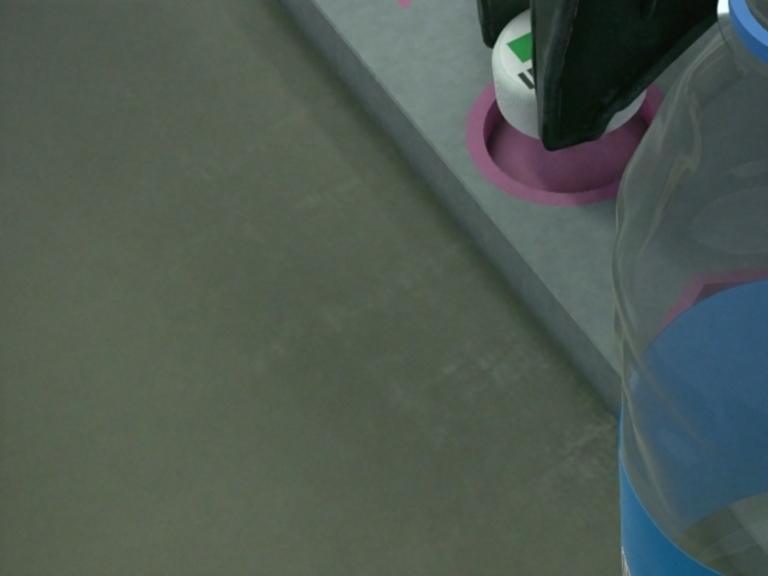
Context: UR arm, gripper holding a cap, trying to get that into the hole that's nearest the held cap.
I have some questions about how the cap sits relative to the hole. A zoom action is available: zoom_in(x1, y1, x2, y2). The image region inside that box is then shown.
zoom_in(390, 0, 710, 320)
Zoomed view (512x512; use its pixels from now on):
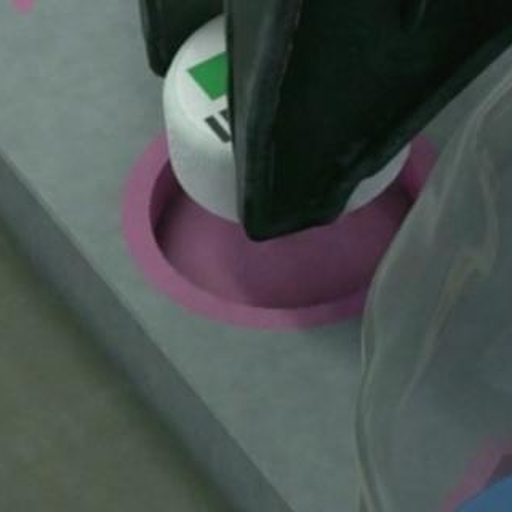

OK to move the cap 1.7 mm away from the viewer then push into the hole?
Not yet. That move goes the wrong way. Swing the cap's back end 3 degrees to the right, pivoting on its leading end. Shift the cap 1.7 mm toward the viewer. Then slide it straight in.
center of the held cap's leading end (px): [290, 139]
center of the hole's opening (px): [286, 205]
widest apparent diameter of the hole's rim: 275 px
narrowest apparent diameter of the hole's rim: 202 px
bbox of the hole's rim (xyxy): [149, 106, 423, 308]
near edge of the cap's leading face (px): [296, 227]
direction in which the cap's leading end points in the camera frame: [0.15, 0.65, 0.75]
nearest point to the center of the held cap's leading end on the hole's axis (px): [282, 149]
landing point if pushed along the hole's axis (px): [294, 195]
